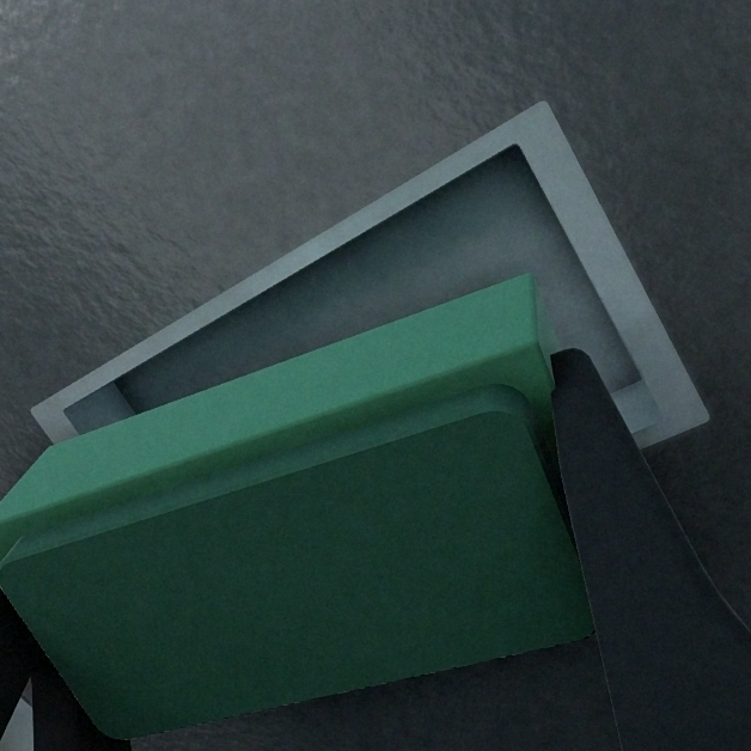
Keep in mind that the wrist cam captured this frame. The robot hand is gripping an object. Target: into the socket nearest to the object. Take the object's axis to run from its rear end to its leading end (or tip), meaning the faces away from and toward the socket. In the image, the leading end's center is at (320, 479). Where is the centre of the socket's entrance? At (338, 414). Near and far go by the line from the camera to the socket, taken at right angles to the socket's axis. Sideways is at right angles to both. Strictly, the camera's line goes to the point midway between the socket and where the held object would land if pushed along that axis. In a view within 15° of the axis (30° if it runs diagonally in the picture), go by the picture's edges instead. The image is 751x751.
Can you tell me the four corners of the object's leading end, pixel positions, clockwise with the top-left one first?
(46, 447), (532, 270), (621, 515), (162, 635)

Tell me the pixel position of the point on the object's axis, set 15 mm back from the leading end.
(297, 549)

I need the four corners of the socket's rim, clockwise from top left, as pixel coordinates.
(61, 410), (517, 141), (664, 419), (208, 613)

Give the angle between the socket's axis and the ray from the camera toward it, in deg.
27

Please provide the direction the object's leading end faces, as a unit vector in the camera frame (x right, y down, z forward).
[0.18, -0.47, 0.86]

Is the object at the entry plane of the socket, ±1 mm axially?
no

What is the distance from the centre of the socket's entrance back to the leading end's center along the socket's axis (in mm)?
6.3

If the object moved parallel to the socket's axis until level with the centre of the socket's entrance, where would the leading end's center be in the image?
(332, 457)

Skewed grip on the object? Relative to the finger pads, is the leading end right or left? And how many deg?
1° left

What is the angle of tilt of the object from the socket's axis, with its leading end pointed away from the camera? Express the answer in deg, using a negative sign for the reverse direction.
-1

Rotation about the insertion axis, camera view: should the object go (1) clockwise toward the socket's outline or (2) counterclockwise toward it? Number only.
2

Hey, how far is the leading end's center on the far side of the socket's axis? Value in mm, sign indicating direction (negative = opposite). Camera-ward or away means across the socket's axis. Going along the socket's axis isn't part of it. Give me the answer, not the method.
5.9

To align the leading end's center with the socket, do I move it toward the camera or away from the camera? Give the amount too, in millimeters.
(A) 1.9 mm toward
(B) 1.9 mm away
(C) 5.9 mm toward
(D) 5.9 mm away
C

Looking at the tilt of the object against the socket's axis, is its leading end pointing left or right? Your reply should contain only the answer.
left

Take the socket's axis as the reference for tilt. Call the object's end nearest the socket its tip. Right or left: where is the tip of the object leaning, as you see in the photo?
left
